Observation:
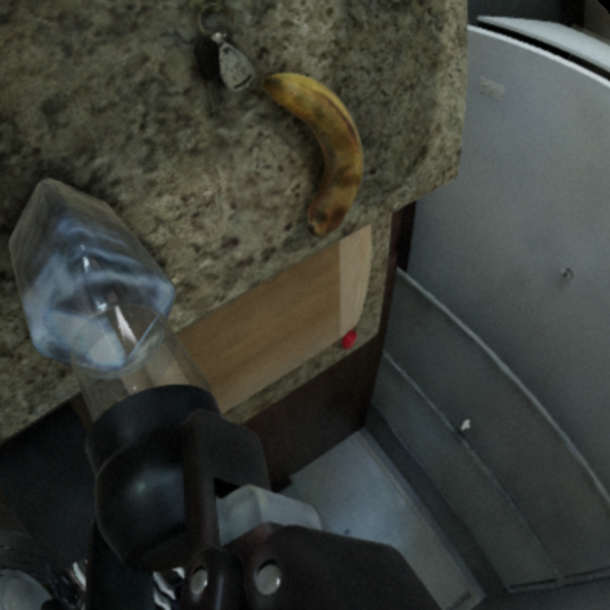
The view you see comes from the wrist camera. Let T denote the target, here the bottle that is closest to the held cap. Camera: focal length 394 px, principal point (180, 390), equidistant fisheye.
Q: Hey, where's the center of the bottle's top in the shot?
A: (159, 418)

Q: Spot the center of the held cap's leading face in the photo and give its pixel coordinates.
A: (153, 432)

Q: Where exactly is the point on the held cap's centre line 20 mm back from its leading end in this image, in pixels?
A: (173, 482)

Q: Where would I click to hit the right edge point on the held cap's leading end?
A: (217, 404)

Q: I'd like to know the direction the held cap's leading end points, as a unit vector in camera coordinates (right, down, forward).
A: [-0.34, -0.73, 0.59]

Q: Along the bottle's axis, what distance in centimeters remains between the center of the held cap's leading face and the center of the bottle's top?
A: 0.62 cm

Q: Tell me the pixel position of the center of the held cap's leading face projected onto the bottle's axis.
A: (166, 431)

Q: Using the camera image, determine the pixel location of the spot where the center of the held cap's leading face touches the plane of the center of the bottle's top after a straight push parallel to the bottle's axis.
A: (146, 418)

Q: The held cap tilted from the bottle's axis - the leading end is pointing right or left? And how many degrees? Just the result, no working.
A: 5 degrees right

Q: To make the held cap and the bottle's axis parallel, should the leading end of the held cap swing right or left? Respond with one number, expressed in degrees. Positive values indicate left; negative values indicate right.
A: +5

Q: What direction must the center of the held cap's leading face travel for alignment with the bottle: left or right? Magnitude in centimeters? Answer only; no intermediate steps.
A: 0.38 cm right

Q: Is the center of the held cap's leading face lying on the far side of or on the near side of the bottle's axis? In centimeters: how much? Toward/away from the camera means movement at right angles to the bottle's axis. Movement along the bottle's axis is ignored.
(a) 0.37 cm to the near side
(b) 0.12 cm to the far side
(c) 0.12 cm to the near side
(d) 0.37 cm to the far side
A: a
